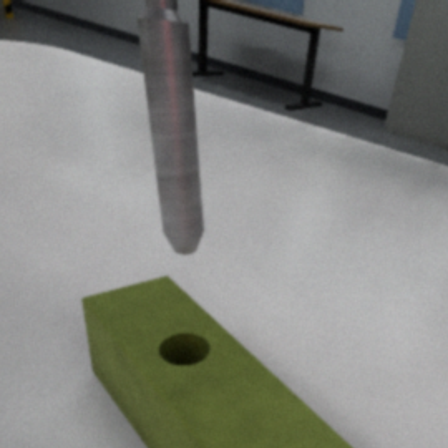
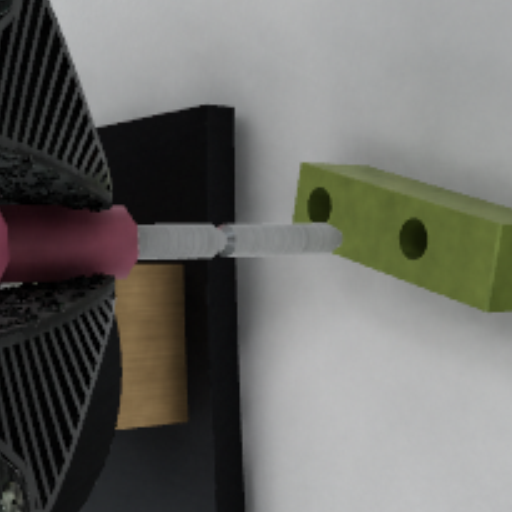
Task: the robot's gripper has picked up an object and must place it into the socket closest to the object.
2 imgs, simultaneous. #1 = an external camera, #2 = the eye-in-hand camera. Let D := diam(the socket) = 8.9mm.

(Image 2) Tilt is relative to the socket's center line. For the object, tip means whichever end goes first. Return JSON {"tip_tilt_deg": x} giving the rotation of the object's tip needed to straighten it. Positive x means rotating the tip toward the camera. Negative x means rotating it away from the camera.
{"tip_tilt_deg": 9}
